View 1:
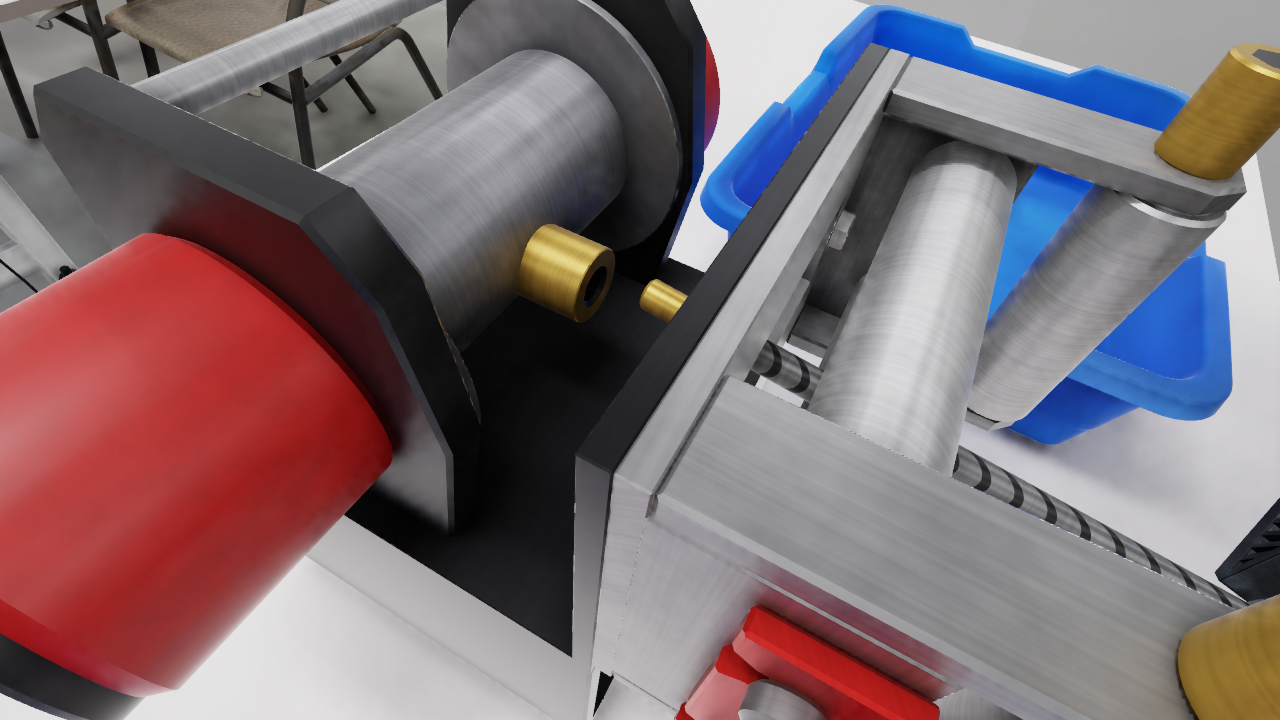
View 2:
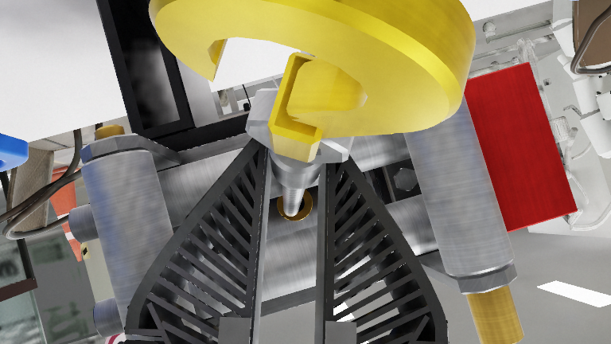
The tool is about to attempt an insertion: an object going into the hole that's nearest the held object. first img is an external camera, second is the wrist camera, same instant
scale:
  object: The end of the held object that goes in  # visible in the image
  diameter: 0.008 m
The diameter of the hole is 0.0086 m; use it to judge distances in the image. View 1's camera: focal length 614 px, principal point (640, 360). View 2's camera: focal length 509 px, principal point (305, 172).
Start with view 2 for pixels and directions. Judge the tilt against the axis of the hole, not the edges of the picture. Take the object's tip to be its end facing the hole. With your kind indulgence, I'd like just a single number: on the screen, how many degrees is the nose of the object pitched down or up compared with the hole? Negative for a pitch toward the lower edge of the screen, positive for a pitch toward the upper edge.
-4.7°
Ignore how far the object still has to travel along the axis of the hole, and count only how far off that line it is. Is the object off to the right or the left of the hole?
It's off to the left.
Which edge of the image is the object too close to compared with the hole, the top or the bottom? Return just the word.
bottom
